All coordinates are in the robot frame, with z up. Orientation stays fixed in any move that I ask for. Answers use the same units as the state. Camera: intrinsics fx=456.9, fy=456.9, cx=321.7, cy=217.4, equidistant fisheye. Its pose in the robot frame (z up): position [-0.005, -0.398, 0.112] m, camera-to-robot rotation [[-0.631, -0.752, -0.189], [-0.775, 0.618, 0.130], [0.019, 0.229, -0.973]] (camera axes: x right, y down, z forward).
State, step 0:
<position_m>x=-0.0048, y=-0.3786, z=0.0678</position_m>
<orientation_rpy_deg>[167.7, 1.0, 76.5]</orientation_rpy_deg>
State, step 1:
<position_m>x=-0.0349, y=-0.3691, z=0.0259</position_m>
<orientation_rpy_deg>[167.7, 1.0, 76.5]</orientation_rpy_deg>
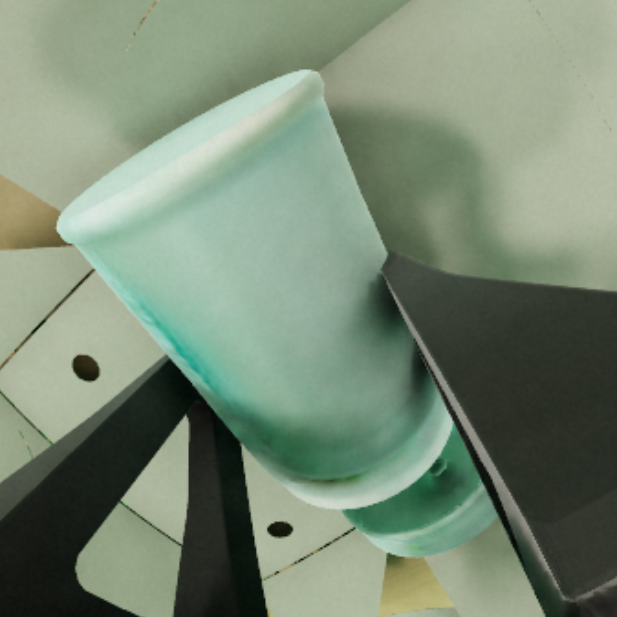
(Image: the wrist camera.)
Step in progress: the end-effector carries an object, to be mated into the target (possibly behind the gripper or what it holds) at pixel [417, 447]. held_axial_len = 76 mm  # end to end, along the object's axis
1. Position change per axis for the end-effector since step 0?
x=-0.0301, y=0.0095, z=-0.0419
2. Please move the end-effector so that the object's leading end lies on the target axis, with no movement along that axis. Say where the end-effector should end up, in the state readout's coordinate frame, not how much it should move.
x=-0.0349, y=-0.3755, z=0.0274
